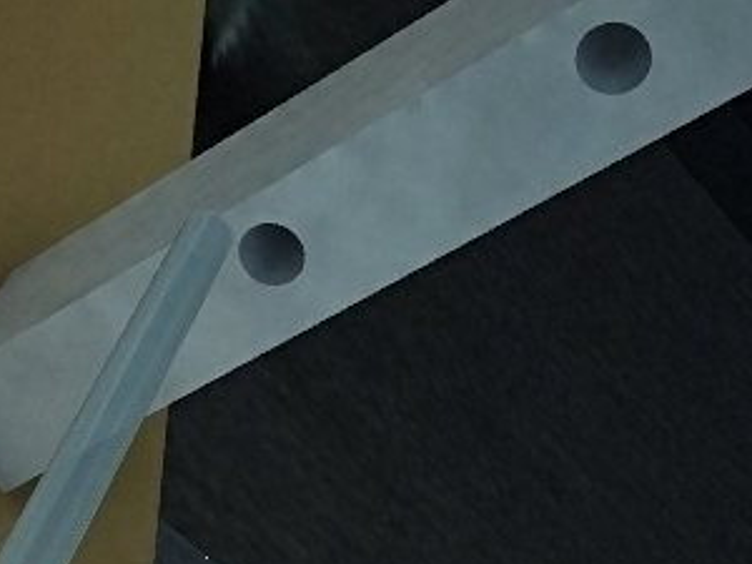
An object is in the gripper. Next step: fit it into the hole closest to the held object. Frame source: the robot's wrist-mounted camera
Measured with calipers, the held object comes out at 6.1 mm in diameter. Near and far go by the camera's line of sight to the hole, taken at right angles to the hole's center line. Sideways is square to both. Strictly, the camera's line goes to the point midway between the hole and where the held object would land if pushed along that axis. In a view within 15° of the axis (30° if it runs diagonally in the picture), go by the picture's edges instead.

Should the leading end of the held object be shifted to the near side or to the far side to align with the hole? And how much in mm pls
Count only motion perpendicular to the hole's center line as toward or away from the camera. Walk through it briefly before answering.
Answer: Leading end at (207, 235), hole at (271, 254)
Gap along the axis ≈ 6.7 mm
Pushed straight in, it lands at (222, 211)
Its miss has a component of 12.1 px to the near side
Scale that way ≈ 7.52 px/mm
Offset = 12.1 / 7.52 = 1.6 mm
Answer: 1.6 mm to the far side
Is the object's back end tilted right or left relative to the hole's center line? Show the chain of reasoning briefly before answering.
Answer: Leading end at (207, 235)
50 mm back along its center line: (91, 452)
If it were straight, that would be at (75, 447)
The difference has a component of 15.9 px right
At about 10.08 px/mm, that's 15.9 / 10.08 = 1.6 mm
Its back end leans asin(1.6 / 50) = 2° that way, so its leading end points left
Answer: Right
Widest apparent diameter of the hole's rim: 68 px
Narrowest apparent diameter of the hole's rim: 60 px
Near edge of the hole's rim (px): (287, 228)
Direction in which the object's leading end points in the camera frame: [0.29, -0.57, 0.77]
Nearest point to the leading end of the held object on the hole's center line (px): (257, 279)
